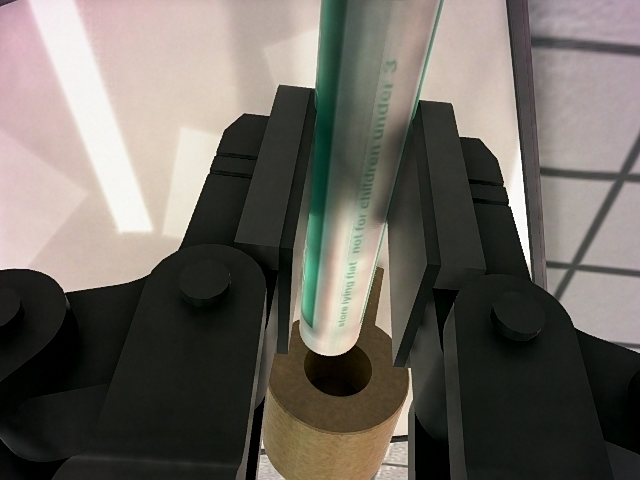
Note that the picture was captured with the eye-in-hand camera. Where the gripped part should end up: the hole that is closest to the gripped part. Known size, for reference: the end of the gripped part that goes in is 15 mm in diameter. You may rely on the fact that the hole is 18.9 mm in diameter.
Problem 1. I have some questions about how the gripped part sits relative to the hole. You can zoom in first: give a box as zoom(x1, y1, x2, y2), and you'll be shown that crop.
zoom(160, 120, 480, 440)
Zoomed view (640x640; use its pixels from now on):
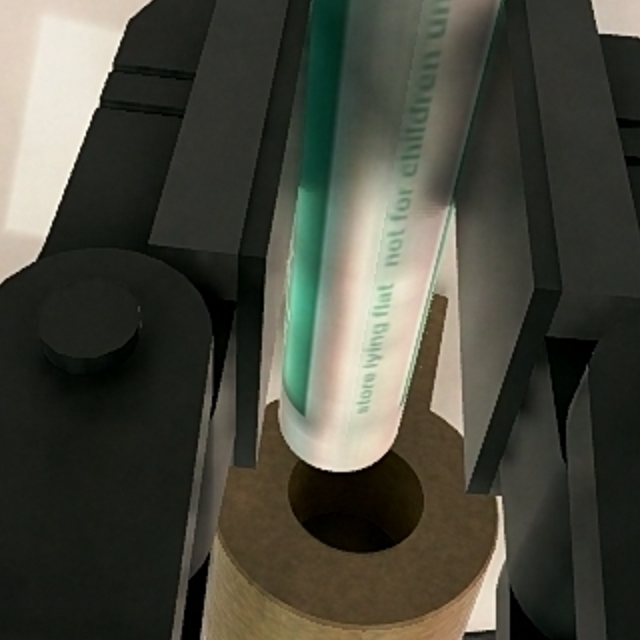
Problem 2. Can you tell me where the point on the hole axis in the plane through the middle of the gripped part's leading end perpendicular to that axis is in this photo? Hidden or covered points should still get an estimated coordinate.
(372,411)
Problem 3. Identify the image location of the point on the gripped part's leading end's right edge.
(396,432)
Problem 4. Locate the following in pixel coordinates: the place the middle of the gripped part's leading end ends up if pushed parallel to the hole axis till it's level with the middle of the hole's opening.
(324,502)
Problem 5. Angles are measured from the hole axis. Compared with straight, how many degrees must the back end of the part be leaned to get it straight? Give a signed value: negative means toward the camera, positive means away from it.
+10°
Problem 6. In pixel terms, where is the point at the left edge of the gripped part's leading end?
(279,409)
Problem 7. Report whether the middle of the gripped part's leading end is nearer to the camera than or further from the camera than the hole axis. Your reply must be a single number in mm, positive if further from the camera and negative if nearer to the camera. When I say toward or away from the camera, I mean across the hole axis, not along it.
-2.6
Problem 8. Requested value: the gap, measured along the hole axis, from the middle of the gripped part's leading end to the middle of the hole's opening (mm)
17.3 mm
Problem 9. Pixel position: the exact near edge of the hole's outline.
(346,551)
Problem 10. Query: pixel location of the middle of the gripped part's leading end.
(338,421)
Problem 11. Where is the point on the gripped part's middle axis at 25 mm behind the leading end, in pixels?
(356,305)
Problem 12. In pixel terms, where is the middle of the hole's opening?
(356,493)
